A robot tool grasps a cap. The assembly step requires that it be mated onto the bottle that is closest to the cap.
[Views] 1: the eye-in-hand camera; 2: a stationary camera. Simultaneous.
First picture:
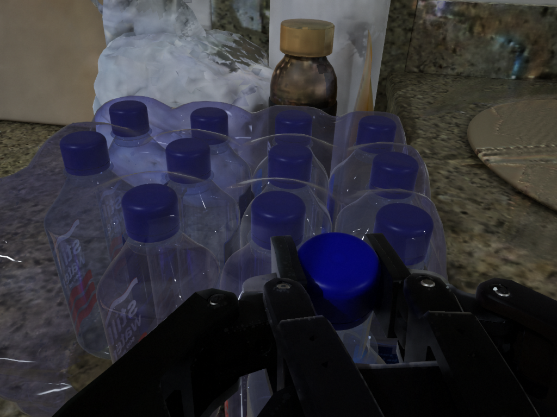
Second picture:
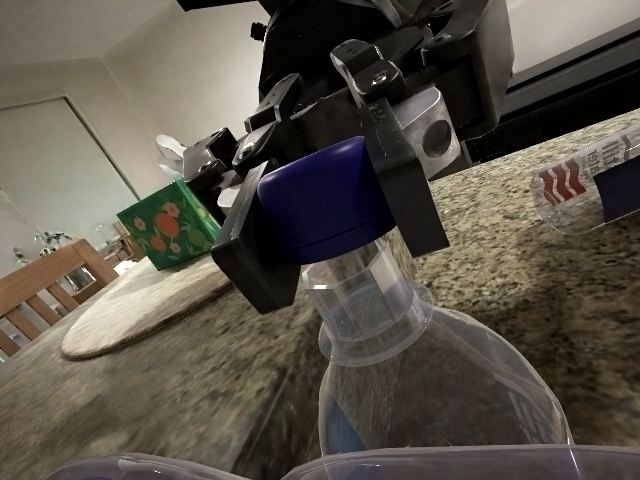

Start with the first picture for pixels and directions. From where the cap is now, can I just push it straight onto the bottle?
Not yet. Tilt the cap's tail end 9° away from the viewer, pivoting on its bottom. Shift the cap 3 mm to the right. Then slide it straight on.
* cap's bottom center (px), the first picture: (333, 296)
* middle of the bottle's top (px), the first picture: (340, 309)
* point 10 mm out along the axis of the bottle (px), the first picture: (344, 288)
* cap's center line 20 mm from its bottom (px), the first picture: (337, 258)
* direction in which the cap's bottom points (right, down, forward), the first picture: [0.01, 0.76, 0.65]
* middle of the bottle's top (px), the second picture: (342, 260)
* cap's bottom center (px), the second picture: (343, 237)
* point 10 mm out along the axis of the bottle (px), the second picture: (324, 226)
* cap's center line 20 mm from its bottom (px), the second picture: (311, 158)
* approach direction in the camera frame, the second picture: [0.46, 0.83, 0.32]
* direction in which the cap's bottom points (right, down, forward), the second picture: [0.38, 0.90, 0.20]
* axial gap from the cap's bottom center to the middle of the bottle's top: 6 mm
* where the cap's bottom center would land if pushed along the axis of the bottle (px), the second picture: (354, 256)
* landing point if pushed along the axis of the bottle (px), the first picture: (331, 308)
